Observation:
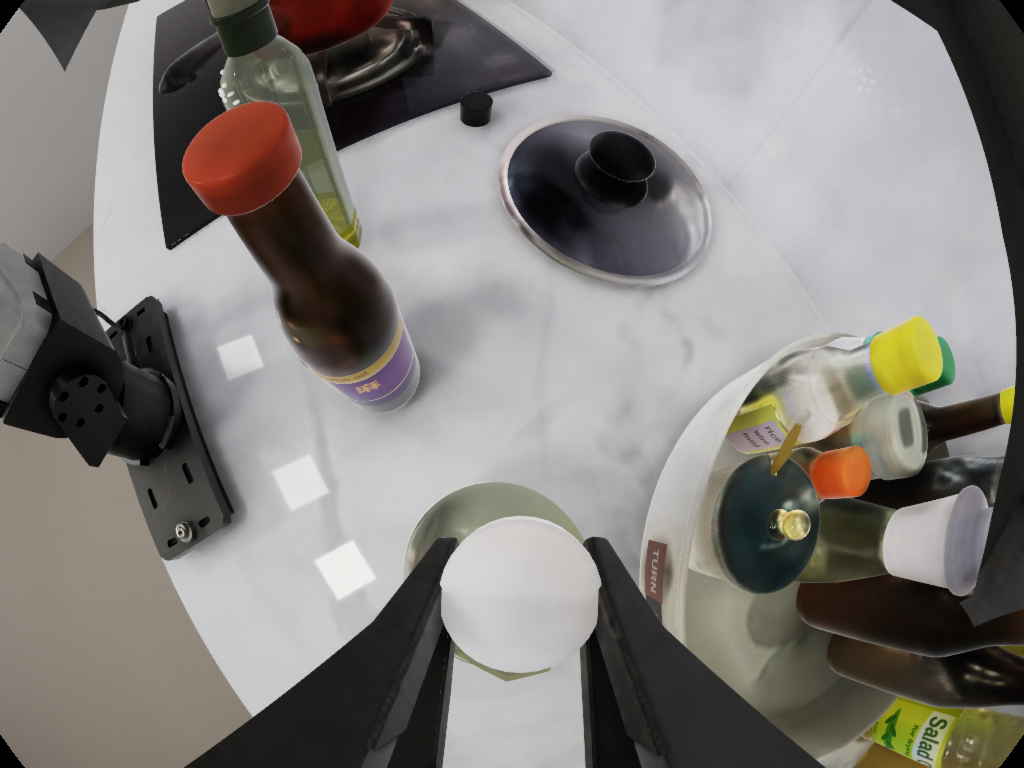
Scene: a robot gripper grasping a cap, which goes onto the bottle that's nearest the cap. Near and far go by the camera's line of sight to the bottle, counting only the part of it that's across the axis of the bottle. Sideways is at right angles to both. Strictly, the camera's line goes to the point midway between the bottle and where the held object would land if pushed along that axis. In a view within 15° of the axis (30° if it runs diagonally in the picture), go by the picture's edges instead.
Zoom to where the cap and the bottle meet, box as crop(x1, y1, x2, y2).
crop(270, 408, 630, 768)
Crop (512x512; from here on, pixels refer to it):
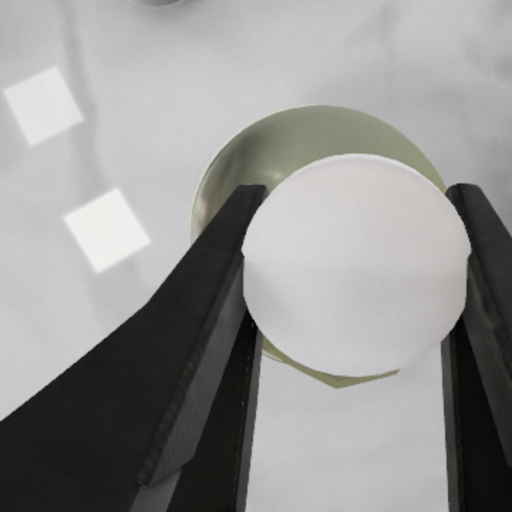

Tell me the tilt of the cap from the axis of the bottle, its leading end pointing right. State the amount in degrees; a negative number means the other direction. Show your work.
Leading end at [356, 255]
10 mm back along its center line: [356, 272]
If it were straight, that would be at [365, 271]
The difference has a component of 8.1 px left
At about 7.54 px/mm, that's 8.1 / 7.54 = 1.1 mm
Its rear end leans asin(1.1 / 10) = 6° that way, so its leading end points right
Final answer: 6

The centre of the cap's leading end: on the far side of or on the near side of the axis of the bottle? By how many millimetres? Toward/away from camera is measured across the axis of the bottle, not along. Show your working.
Leading end at [356, 255], bottle at [349, 318]
Gap along the axis ≈ 4.8 mm
Pushed straight on, it lands at [352, 248]
Its miss has a component of 63.4 px to the near side
Scale that way ≈ 5.9 px/mm
Offset = 63.4 / 5.9 = 10.7 mm
Final answer: 10.7 mm to the near side

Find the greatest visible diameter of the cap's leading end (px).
207

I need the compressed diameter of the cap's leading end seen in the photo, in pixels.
195

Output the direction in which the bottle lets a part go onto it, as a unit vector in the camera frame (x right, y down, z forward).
[-0.10, 0.25, 0.96]

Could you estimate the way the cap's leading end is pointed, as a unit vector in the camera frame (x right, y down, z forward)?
[0.01, 0.24, 0.97]

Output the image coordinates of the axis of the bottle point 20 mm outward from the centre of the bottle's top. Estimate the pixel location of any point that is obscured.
[366, 364]
